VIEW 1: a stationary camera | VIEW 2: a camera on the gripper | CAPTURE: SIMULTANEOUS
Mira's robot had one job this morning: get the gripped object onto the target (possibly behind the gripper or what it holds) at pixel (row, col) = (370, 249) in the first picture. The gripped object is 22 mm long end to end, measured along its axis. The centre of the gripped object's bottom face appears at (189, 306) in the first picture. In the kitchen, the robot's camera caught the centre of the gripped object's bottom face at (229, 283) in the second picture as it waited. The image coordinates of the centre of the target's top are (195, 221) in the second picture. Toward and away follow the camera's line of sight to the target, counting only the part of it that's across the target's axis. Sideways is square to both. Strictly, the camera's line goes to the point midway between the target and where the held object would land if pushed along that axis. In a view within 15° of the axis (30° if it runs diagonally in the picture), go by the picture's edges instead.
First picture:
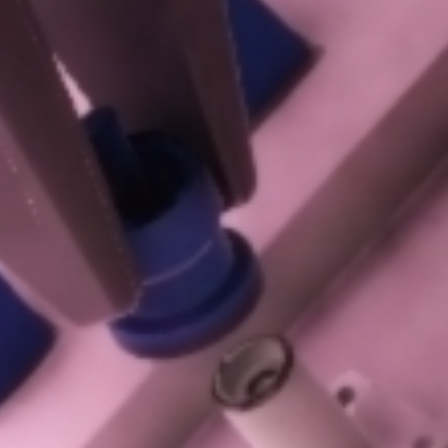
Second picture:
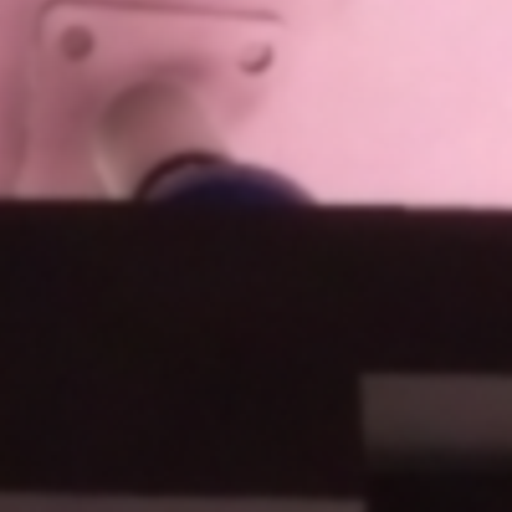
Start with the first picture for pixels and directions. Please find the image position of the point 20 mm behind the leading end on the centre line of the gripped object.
(104, 137)

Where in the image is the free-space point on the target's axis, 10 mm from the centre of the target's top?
(190, 302)

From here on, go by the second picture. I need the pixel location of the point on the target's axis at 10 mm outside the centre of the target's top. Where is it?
(226, 281)

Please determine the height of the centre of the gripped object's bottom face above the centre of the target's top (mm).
9.7 mm

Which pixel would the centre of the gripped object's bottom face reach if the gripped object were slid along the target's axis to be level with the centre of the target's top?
(199, 225)

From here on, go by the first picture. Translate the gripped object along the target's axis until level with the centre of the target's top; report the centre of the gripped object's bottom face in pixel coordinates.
(246, 371)

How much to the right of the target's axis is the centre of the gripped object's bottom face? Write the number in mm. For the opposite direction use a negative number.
-0.3

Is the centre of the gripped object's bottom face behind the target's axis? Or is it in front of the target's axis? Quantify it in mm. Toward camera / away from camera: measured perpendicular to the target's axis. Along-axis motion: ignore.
Behind, 0.2 mm
